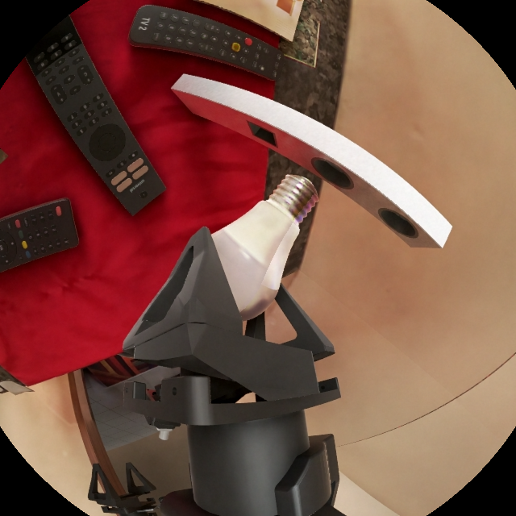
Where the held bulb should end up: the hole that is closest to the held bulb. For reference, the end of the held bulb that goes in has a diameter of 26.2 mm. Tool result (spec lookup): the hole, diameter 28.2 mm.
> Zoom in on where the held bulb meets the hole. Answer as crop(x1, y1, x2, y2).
crop(190, 110, 400, 320)
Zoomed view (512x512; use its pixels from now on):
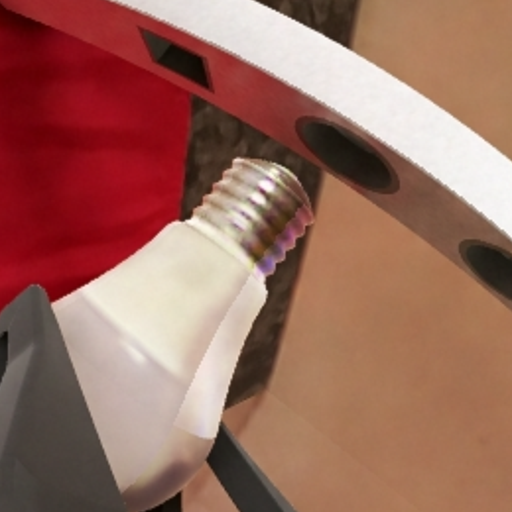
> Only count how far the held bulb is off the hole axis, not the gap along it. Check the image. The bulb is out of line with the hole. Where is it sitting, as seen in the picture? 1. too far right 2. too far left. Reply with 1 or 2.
2
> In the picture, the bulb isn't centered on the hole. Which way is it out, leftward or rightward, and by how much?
Leftward, 10 mm
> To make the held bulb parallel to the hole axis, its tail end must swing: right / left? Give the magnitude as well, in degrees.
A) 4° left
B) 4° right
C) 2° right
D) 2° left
B
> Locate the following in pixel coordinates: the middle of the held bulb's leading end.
(286, 174)
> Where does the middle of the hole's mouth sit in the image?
(346, 156)
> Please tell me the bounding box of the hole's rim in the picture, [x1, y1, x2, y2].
[302, 122, 391, 188]
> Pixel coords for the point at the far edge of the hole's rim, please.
(335, 169)
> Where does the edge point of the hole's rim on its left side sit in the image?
(302, 126)
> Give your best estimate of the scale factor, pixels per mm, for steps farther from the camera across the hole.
1.3
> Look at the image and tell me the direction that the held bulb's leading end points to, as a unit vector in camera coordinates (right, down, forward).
[0.61, -0.78, -0.14]
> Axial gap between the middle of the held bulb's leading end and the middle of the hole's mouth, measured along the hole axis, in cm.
1.5 cm
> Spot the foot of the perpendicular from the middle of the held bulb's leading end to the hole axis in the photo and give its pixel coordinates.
(318, 198)
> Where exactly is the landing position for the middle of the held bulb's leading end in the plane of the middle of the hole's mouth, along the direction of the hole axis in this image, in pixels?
(315, 132)
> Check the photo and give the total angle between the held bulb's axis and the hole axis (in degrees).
4
